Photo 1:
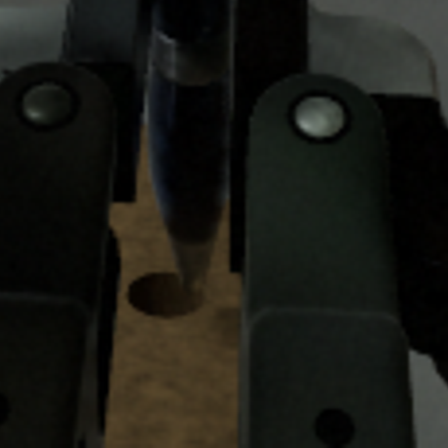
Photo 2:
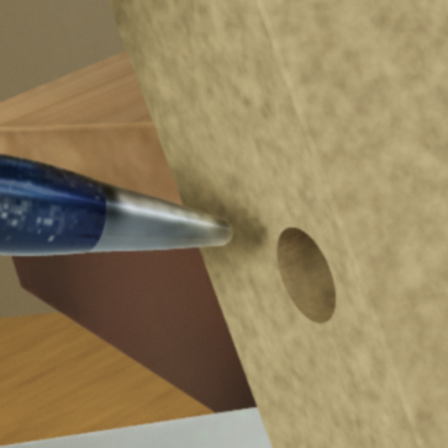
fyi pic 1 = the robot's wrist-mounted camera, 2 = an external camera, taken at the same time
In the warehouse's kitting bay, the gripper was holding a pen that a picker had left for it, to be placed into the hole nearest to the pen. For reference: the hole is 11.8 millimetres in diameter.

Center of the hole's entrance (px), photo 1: (165, 294)
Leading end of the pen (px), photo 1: (193, 288)
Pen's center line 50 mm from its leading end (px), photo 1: (191, 59)
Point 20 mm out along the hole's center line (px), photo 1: (172, 173)
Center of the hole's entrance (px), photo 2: (306, 275)
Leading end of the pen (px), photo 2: (228, 232)
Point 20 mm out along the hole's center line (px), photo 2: (162, 332)
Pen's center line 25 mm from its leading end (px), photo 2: (40, 209)
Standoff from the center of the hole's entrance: 6.1 mm
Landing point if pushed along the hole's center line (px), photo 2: (271, 216)
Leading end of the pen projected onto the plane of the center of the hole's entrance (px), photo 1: (190, 325)
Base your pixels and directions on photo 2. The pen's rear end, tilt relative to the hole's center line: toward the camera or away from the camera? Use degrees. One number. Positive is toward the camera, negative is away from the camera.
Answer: 7
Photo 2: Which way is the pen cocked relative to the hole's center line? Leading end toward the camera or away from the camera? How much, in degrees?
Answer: Away, 7°
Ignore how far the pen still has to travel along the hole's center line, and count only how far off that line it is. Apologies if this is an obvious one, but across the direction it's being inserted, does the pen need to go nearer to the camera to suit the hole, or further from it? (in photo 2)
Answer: nearer
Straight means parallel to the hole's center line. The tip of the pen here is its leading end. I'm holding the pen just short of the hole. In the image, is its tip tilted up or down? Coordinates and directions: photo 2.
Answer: Down
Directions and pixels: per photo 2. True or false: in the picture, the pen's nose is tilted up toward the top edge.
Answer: False
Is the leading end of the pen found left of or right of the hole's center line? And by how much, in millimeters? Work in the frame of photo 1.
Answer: Right, 3.9 mm
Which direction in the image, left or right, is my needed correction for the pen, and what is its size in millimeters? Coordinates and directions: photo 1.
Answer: Left, 3.9 mm
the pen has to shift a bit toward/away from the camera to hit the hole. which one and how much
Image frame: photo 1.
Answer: away, 7.3 mm
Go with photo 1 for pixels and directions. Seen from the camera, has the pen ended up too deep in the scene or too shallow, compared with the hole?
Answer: Too shallow
